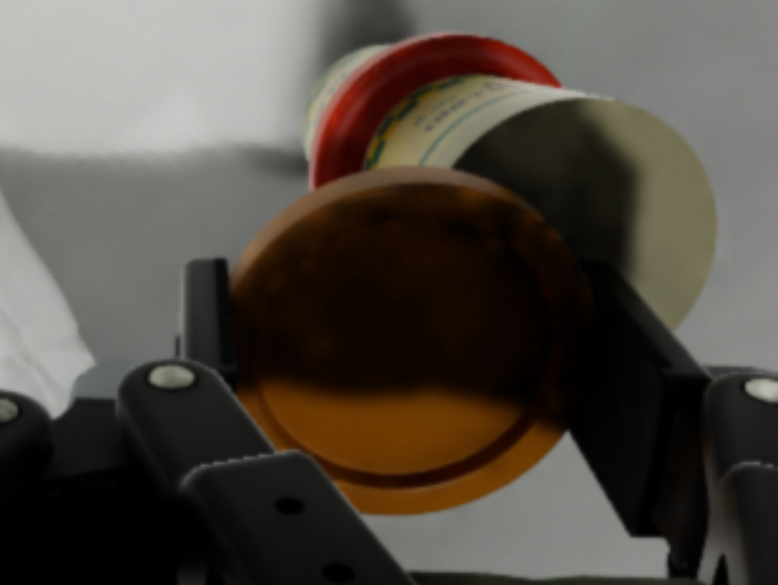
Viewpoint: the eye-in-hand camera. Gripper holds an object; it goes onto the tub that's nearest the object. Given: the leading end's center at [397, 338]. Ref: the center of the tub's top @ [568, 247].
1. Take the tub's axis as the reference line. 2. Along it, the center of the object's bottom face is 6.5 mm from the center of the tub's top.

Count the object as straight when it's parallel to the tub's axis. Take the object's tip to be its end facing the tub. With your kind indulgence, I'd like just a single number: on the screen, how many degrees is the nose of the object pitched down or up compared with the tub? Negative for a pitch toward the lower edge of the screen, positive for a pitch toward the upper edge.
+8°
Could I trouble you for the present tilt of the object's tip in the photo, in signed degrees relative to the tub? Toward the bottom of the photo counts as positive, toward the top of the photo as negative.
-8°
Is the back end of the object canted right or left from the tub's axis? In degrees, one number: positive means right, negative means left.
-4
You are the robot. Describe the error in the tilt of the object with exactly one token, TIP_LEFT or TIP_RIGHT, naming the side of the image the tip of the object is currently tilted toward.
TIP_RIGHT
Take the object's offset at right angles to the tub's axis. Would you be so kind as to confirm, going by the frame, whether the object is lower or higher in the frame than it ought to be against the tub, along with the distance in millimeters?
Lower, 11 mm
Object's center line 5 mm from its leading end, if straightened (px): [406, 350]
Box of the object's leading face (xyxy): [215, 165, 583, 489]
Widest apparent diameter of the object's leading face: 371 px
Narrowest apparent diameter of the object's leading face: 319 px
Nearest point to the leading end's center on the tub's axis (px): [587, 260]
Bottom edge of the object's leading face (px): [382, 489]
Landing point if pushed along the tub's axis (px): [386, 322]
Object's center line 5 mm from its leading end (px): [403, 355]
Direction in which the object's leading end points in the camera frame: [0.04, -0.41, 0.91]
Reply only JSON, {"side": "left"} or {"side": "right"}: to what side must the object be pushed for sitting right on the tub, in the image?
{"side": "right"}
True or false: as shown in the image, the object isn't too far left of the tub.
False
